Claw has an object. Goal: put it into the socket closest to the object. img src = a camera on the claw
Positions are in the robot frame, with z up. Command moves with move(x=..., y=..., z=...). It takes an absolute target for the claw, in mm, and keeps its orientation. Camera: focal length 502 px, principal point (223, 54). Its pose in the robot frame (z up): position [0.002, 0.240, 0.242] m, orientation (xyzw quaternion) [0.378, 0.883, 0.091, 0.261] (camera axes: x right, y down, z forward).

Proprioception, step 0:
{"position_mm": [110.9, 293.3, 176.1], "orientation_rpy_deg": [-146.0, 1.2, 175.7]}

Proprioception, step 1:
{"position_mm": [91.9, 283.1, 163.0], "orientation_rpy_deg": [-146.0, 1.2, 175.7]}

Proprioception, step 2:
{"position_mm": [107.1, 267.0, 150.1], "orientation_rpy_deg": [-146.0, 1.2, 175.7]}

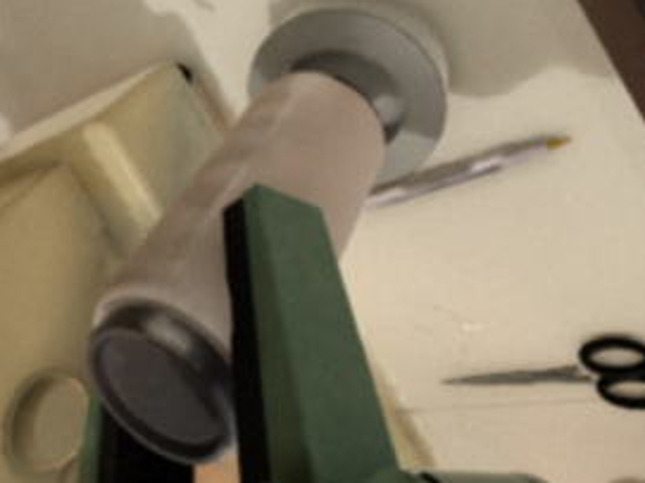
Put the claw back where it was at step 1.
move(x=91.9, y=283.1, z=163.0)

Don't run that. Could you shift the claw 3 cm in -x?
move(x=77.1, y=267.0, z=150.1)

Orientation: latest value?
[-146.0, 1.2, 175.7]

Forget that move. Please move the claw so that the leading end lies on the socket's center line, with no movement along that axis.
move(x=105.2, y=270.8, z=150.1)
